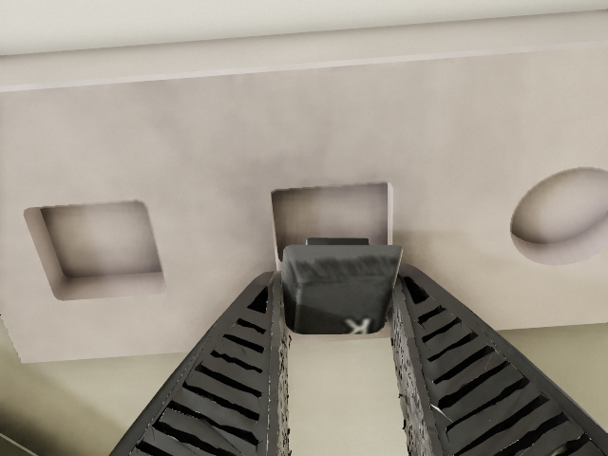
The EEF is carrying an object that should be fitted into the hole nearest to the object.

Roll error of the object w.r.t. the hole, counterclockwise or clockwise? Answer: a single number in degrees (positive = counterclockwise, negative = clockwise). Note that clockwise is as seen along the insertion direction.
-8

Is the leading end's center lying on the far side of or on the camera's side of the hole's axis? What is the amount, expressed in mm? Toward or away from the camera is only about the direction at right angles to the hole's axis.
far side, 2 mm

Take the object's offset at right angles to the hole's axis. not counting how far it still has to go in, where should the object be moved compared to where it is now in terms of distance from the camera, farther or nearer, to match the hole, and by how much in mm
nearer, 2 mm

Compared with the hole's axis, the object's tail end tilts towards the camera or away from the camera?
away

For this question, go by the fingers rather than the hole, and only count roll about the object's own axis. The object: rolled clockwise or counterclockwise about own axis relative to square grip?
clockwise

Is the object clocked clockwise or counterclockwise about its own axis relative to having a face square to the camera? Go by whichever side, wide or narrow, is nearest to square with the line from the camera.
clockwise
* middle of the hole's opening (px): (332, 236)
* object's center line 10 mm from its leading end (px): (341, 307)
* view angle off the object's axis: 48°
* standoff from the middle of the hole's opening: 4 mm
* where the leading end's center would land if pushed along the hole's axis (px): (333, 245)
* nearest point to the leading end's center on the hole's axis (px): (334, 249)
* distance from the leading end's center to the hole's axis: 2 mm
